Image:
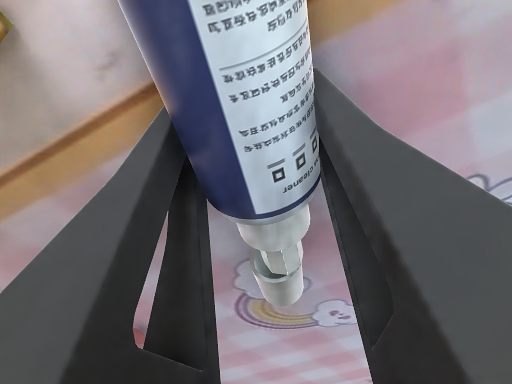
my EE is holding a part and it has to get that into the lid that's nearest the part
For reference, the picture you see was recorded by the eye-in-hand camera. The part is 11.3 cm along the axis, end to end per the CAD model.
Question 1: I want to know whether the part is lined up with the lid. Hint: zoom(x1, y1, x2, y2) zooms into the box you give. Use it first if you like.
zoom(210, 150, 360, 300)
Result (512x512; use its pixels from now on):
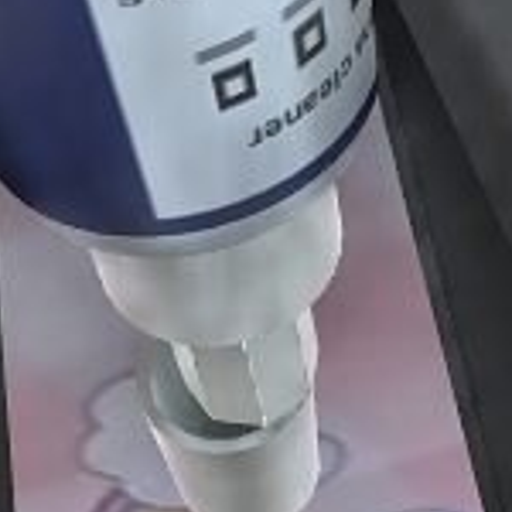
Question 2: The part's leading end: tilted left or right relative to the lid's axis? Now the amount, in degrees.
1° right
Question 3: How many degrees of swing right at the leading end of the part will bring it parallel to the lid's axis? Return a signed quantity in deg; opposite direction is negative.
-1
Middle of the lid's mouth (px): (223, 372)
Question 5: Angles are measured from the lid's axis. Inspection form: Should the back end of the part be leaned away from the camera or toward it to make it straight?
The back end should be leaned 2° toward the camera.
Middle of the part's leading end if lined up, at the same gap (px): (219, 358)
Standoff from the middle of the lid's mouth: 2.9 mm
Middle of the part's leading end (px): (251, 366)
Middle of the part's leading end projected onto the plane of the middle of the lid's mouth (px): (254, 380)
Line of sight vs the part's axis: 32°
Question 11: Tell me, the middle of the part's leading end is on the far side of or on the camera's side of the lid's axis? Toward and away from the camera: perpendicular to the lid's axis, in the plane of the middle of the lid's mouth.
Camera's side
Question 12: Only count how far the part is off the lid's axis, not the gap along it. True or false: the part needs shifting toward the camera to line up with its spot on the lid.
False
